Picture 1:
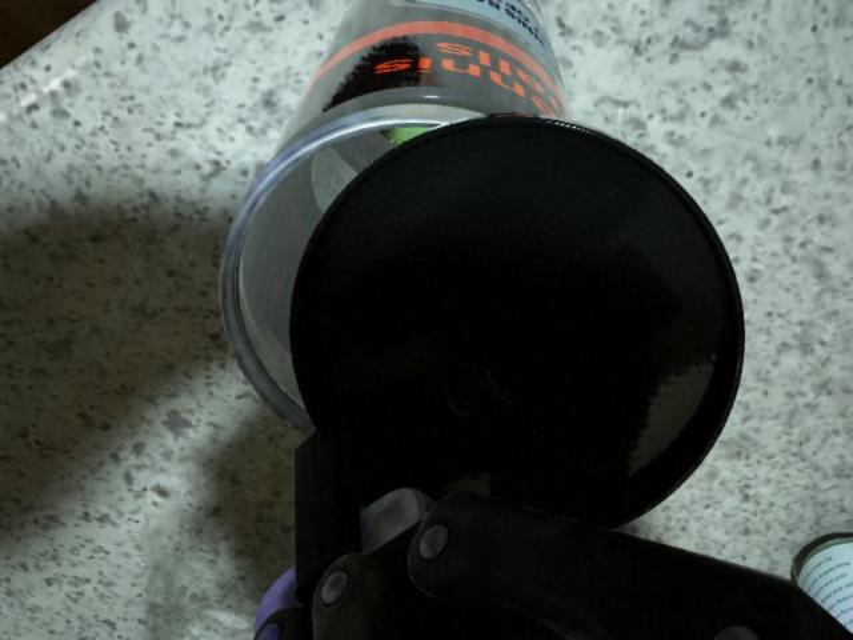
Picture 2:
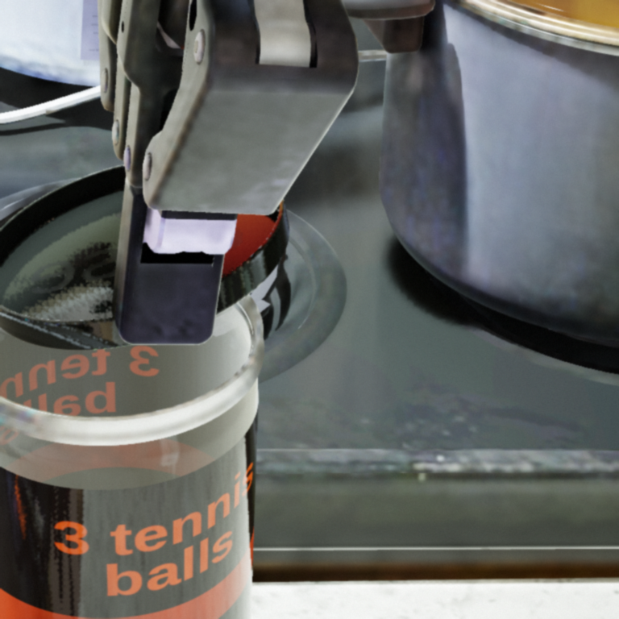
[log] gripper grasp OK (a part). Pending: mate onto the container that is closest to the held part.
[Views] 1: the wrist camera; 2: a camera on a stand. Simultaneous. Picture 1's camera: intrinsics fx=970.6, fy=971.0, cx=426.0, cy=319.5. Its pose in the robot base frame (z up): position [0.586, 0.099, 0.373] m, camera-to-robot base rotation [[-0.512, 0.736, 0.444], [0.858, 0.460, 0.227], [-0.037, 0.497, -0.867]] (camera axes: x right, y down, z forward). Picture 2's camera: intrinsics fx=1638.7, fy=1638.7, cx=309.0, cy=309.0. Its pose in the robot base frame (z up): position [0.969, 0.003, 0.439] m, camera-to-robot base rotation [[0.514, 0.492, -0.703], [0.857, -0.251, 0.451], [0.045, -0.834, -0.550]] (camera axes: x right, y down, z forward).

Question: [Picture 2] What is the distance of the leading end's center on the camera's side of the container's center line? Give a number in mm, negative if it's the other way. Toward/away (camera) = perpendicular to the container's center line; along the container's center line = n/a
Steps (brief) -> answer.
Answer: Picture 2: leading end at [138, 260], container at [107, 325]
Picture 1: leading end at [512, 332], container at [419, 315]
Let g be the gap along the axis, d the offset away from picture 2's camera, and s the offset to the right in picture 2
s ≈ 8.0 mm
In picture 2 it looks 15.8 mm out along the axis: 0.83 g + 0.56 d - 0.01 s = 15.8
In picture 1 it looks 1.7 mm out along the axis: 0.49 g - 0.55 d + 0.68 s = 1.7
Solving: g = 9.1 mm, d = 14.9 mm
Answer: -14.9
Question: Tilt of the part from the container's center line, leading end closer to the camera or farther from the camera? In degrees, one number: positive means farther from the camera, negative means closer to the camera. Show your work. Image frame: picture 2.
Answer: Leading end at [138, 260]
10 mm back along its center line: [128, 226]
If it were straight, that would be at [137, 226]
The difference has a component of 0.7 px farther from the camera
At about 2.09 px/mm, that's 0.7 / 2.09 = 0.3 mm
Its rear end leans asin(0.3 / 10) = 2° that way, so its leading end points closer to the camera
Answer: -2
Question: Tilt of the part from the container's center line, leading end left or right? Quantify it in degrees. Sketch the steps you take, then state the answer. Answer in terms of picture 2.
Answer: Leading end at [138, 260]
10 mm back along its center line: [128, 226]
If it were straight, that would be at [137, 226]
The difference has a component of 9.9 px left
At about 4.12 px/mm, that's 9.9 / 4.12 = 2.4 mm
Its rear end leans asin(2.4 / 10) = 14° that way, so its leading end points right
Answer: right, 14°
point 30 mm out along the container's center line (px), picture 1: [411, 407]
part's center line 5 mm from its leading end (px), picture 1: [510, 341]
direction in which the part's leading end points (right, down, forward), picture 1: [0.14, -0.29, 0.95]
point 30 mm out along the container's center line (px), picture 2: [104, 218]
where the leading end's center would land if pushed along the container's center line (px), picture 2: [138, 291]
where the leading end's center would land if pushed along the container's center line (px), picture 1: [510, 308]
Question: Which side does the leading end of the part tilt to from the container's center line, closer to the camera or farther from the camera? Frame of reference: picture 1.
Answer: farther
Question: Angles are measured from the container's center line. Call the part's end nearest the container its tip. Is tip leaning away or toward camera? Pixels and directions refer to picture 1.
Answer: away
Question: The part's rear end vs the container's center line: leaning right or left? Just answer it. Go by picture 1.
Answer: left
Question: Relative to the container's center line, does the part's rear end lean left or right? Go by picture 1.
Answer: left
